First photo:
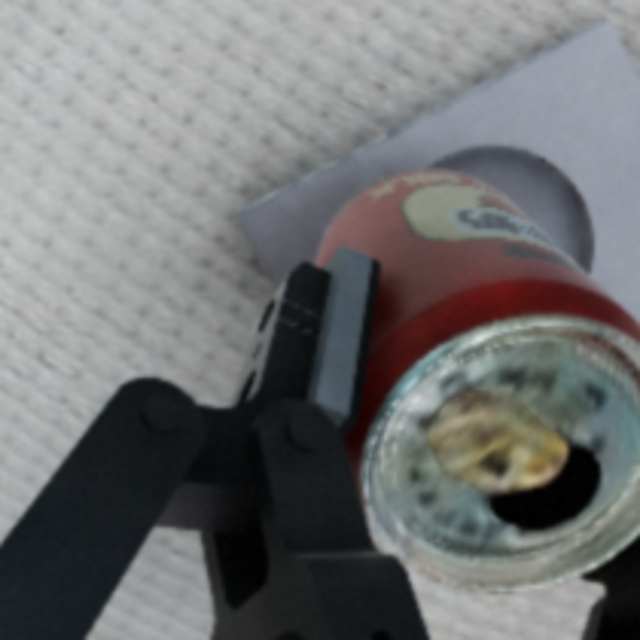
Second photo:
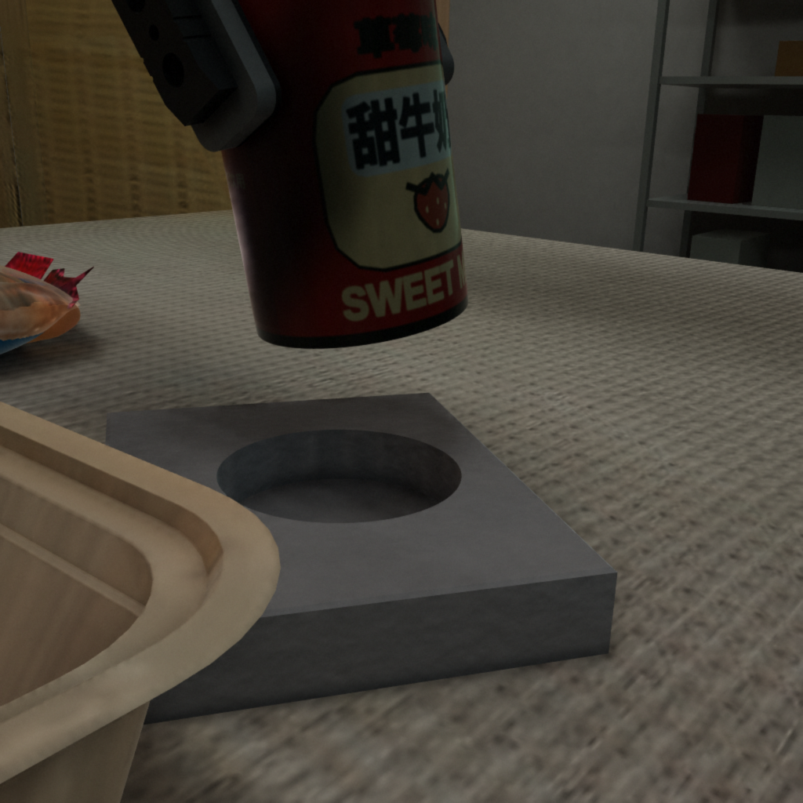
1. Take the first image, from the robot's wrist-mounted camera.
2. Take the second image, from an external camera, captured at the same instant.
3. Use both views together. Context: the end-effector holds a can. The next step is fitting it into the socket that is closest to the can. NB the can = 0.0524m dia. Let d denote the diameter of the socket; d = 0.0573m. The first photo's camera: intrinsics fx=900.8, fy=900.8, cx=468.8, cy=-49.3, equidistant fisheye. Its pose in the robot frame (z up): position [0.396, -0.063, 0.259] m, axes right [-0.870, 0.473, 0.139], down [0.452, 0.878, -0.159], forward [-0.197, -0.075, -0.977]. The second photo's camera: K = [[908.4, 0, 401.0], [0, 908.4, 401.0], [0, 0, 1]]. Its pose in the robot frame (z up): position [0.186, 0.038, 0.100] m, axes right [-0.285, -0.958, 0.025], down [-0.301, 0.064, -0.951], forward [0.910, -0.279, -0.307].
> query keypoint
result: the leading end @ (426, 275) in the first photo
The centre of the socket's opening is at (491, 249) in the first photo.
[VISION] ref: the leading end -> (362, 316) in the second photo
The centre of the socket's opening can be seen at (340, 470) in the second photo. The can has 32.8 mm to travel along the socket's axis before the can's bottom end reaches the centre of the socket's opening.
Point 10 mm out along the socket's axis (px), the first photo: (498, 256)
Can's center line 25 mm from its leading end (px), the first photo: (447, 315)
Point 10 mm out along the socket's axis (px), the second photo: (340, 430)
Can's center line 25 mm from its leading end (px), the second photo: (347, 214)
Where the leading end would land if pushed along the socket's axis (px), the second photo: (361, 441)
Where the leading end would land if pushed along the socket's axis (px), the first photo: (415, 251)
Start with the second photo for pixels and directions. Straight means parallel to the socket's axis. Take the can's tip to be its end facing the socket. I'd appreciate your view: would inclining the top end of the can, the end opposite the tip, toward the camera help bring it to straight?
No
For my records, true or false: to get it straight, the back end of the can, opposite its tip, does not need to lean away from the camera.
False
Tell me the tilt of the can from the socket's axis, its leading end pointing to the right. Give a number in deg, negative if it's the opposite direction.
9
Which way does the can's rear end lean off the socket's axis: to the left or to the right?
Left
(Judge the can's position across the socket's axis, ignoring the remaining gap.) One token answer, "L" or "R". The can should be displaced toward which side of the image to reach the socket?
L
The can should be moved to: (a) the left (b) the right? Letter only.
a
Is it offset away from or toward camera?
Away
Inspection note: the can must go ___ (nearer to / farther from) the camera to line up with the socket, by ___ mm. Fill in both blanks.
Nearer to, 20 mm
